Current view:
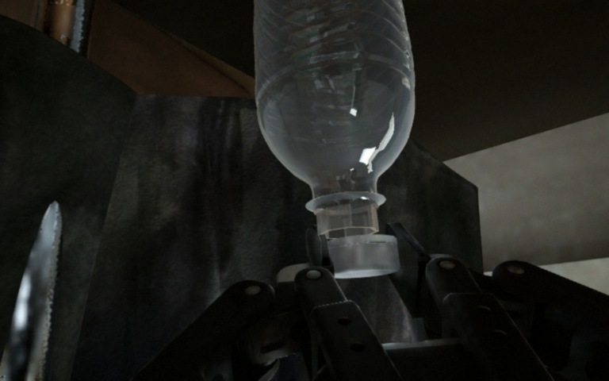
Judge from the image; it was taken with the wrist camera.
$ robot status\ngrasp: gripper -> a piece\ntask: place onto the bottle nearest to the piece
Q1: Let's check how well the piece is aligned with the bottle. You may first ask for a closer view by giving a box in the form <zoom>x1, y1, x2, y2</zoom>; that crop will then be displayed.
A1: <zoom>300, 200, 440, 340</zoom>
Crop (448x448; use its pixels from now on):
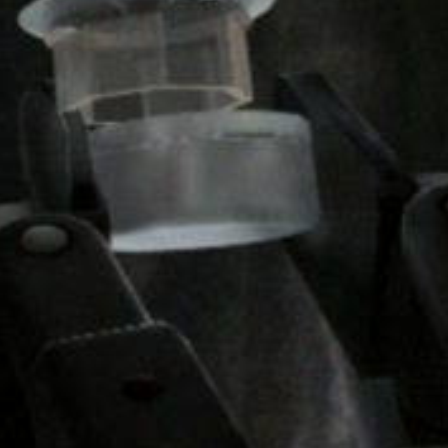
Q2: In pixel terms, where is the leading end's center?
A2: (188, 135)
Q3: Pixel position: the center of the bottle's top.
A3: (156, 106)
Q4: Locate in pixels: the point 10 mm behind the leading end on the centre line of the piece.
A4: (197, 219)
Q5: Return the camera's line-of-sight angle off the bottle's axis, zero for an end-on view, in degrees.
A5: 79°
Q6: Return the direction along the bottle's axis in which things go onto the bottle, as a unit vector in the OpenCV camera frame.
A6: [-0.06, -0.95, 0.30]
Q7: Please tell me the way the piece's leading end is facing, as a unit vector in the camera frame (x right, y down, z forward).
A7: [-0.07, -0.95, 0.31]
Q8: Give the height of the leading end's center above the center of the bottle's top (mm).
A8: 3.2 mm
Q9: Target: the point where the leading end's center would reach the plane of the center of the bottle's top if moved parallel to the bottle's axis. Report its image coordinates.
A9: (185, 108)
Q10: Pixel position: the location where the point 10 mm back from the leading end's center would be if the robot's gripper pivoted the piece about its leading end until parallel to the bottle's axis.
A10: (197, 219)
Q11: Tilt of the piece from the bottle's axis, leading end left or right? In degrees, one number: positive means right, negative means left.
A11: 0
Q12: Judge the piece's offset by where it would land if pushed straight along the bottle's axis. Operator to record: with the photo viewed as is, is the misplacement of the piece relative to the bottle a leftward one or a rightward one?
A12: Rightward
